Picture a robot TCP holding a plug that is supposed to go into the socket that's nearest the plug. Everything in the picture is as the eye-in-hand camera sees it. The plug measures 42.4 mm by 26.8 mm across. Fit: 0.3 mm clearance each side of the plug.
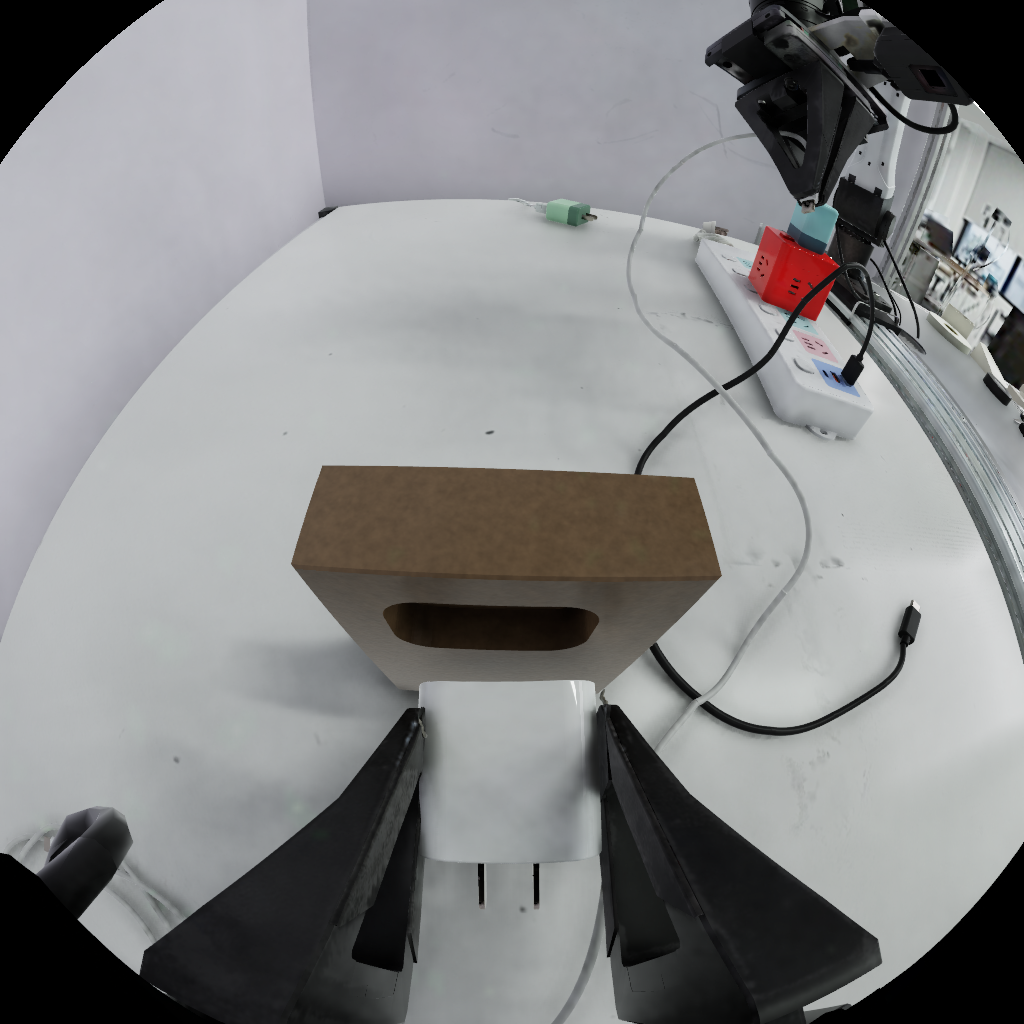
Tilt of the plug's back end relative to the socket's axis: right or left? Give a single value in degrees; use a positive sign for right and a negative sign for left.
1
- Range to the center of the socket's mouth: 9.0 cm
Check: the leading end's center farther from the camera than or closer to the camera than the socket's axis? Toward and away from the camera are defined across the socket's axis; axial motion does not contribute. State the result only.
Farther
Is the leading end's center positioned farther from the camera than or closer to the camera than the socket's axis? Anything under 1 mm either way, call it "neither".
Farther
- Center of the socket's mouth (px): [490, 631]
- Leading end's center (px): [507, 689]
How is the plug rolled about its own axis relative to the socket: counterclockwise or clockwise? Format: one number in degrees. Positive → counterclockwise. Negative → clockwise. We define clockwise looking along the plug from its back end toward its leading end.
4
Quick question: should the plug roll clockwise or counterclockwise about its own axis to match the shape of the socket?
Clockwise
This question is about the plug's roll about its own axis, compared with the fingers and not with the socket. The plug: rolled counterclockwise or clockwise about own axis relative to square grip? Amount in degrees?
Counterclockwise, 2°
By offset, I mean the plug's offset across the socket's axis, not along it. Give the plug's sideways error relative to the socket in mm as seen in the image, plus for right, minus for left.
+4 mm
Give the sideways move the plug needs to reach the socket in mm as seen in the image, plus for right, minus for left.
-4 mm
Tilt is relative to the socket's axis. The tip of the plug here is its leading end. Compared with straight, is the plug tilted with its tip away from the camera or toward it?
It's tilted with its tip toward the camera.
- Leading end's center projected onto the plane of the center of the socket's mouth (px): [507, 661]
